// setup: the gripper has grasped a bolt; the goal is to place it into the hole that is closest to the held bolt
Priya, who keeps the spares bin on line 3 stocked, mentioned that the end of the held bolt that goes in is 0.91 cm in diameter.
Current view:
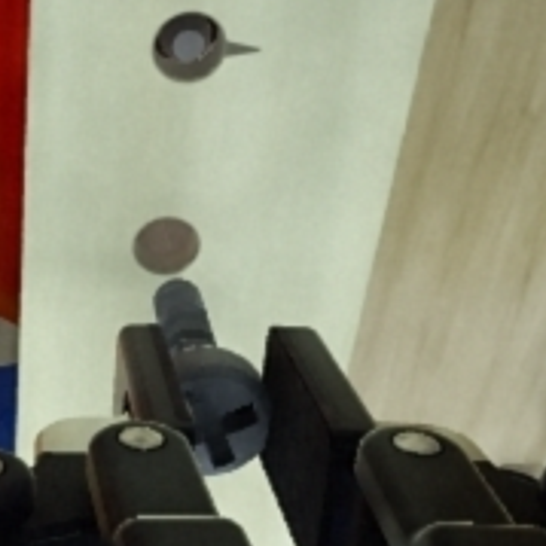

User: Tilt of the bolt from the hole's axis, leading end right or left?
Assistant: left

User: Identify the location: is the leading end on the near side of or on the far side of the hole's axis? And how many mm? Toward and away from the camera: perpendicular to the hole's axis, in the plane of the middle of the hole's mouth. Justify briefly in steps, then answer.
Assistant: Leading end at (175, 290), hole at (166, 246)
Gap along the axis ≈ 9.4 mm
Pushed straight in, it lands at (170, 265)
Its miss has a component of 19.6 px to the far side
Scale that way ≈ 4.37 px/mm
Offset = 19.6 / 4.37 = 4.5 mm
So: far side, 4.5 mm

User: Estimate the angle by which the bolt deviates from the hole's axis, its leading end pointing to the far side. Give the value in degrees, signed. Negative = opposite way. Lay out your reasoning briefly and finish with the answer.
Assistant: If it were straight, the bolt would be seen about 33° from end-on
It's seen about 25° from end-on
Its rear end leans 33 - 25 = 8° to the near side, so its leading end points to the far side
So: 8
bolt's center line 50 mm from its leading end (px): (209, 428)
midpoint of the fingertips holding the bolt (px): (205, 380)
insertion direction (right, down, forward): [0.05, -0.55, 0.84]
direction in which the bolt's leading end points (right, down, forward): [0.05, -0.43, 0.90]
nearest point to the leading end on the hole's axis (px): (170, 271)
